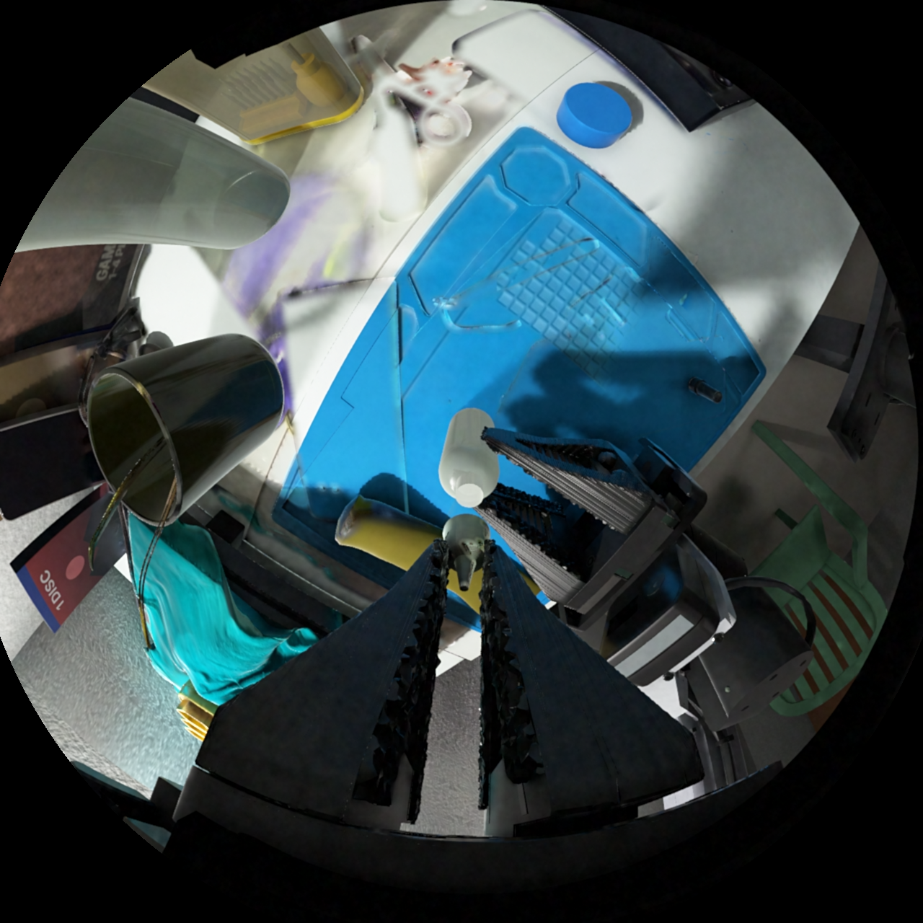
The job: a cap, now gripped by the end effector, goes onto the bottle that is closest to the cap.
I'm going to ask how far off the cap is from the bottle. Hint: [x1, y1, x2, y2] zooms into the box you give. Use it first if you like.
[360, 420, 550, 610]
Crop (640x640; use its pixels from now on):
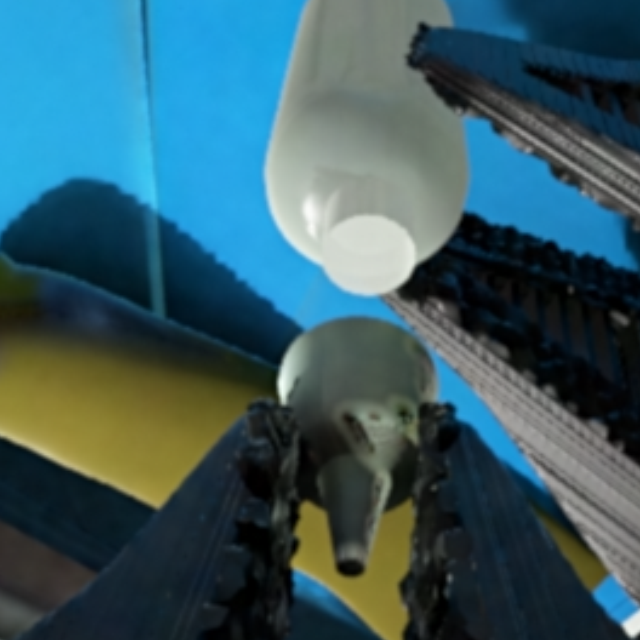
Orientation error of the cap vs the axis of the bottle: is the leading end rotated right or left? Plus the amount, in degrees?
0°
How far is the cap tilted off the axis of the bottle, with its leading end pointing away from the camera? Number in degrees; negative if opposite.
-1
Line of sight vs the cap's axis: 39°
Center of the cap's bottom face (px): (359, 379)
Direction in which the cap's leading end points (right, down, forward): [0.05, -0.45, 0.89]
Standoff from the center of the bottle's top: 26.8 mm
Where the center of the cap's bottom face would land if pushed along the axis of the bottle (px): (367, 234)
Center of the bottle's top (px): (368, 256)
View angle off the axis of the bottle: 32°
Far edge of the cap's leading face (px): (357, 438)
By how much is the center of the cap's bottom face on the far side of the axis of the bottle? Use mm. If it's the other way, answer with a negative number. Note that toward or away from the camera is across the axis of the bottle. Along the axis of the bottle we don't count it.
-2.9
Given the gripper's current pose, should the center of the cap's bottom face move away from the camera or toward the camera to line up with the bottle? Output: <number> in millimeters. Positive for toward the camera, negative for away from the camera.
-2.9
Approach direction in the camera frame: [0.04, -0.44, 0.90]
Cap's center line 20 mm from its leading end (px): (351, 533)
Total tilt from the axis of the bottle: 1°
